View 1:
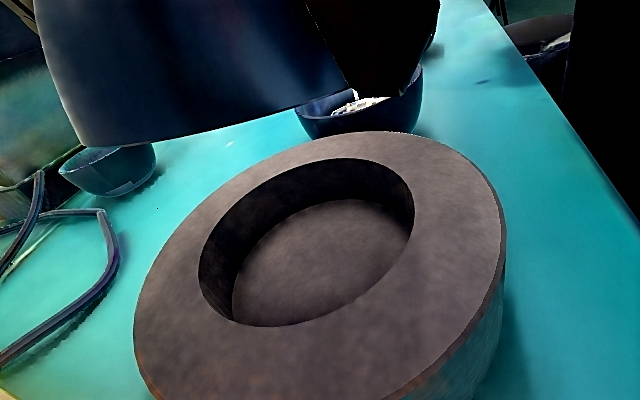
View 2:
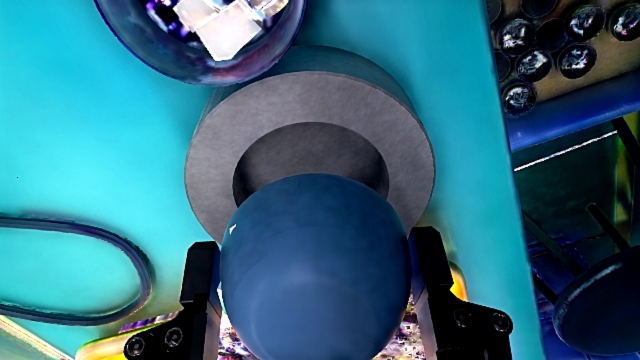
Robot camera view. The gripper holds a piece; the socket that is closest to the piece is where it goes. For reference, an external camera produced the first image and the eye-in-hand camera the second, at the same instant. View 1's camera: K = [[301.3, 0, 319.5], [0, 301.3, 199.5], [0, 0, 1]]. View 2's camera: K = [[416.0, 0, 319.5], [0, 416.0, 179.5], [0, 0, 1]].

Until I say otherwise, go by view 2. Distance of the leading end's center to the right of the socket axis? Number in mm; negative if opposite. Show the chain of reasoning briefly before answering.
Leading end at (315,256), socket at (311,191)
Gap along the axis ≈ 37.5 mm
Pushed straight in, it lands at (311,188)
Its miss has a component of 0.4 px to the right
Scale that way ≈ 2.45 px/mm
Offset = 0.4 / 2.45 = 0.2 mm
=> 0.2
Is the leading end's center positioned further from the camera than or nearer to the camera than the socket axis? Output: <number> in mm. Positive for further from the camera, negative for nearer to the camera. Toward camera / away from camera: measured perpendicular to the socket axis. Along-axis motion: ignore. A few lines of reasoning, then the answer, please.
View 2: leading end at (315,256), socket at (311,191)
View 1: leading end at (242,96), socket at (300,221)
Let g be the gap along the axis, d the offset away from view 2's camera, and s the offset to the right in view 2
s ≈ 0.1 mm
In view 2 it looks 22.1 mm out along the axis: 0.62 g + 0.79 d = 22.1
In view 1 it looks 30.1 mm out along the axis: 0.79 g - 0.33 d - 0.51 s = 30.1
Solving: g = 37.5 mm, d = -1.5 mm
=> -1.5
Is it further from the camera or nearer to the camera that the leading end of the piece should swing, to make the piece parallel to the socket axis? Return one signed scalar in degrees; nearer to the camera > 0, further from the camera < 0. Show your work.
Leading end at (315,256)
30 mm back along its center line: (317,322)
If it were straight, that would be at (319,337)
The difference has a component of 12.9 px nearer to the camera
At about 2.16 px/mm, that's 12.9 / 2.16 = 6.0 mm
Its rear end leans asin(6.0 / 30) = 12° that way, so its leading end points further from the camera
=> 12
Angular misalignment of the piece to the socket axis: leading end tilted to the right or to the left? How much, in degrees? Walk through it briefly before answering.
Leading end at (315,256)
30 mm back along its center line: (317,322)
If it were straight, that would be at (319,337)
The difference has a component of 0.8 px to the left
At about 3.66 px/mm, that's 0.8 / 3.66 = 0.2 mm
Its rear end leans asin(0.2 / 30) = 0° that way
=> 0 degrees
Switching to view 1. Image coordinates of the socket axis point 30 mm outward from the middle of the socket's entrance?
(253,129)
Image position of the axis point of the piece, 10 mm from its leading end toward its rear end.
(227,46)
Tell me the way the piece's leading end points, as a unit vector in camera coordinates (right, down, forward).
[0.21, 0.86, 0.46]
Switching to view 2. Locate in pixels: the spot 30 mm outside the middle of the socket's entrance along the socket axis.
(314,243)
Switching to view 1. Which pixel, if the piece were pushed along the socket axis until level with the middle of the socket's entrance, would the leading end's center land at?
(303,218)
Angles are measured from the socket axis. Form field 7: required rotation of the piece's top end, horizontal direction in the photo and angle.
Left, 9°
